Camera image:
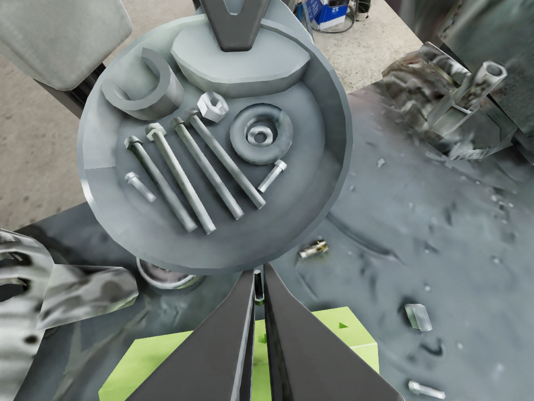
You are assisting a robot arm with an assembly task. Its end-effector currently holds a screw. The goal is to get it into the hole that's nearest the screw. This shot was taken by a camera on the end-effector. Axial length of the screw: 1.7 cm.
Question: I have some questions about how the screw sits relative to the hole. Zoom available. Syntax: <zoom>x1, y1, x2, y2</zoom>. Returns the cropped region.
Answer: <zoom>190, 240, 330, 380</zoom>
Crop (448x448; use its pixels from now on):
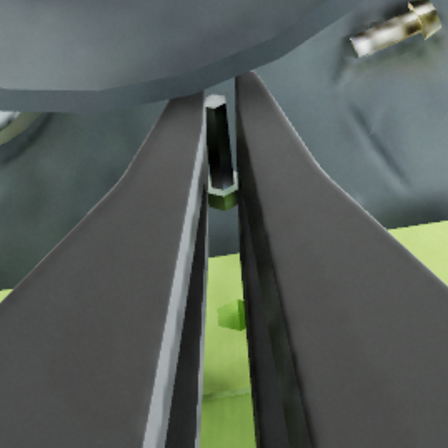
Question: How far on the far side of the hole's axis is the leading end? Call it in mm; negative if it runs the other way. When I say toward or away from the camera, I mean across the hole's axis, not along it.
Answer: -0.7
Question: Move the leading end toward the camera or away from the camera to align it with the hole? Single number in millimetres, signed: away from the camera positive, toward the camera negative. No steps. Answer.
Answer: 0.7
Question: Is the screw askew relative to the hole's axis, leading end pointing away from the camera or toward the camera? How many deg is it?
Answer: away, 7.9°
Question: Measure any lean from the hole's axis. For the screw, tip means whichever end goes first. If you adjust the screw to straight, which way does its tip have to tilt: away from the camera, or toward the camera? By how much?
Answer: Toward the camera, 7.9 degrees
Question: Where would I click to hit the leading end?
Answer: x=224, y=199
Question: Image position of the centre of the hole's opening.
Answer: x=239, y=314
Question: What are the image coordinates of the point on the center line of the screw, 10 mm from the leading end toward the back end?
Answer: x=218, y=140
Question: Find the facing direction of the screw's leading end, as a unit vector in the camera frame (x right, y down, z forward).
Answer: [0.09, 0.97, 0.23]
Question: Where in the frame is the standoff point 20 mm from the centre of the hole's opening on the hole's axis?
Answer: x=224, y=192
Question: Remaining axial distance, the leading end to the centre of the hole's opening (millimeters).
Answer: 19.3 mm
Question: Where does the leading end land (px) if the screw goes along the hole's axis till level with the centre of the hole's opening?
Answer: x=238, y=318
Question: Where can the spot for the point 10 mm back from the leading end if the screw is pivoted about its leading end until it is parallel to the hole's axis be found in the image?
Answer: x=217, y=136
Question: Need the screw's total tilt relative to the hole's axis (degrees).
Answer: 7.9°
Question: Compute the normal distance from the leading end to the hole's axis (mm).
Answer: 0.7 mm
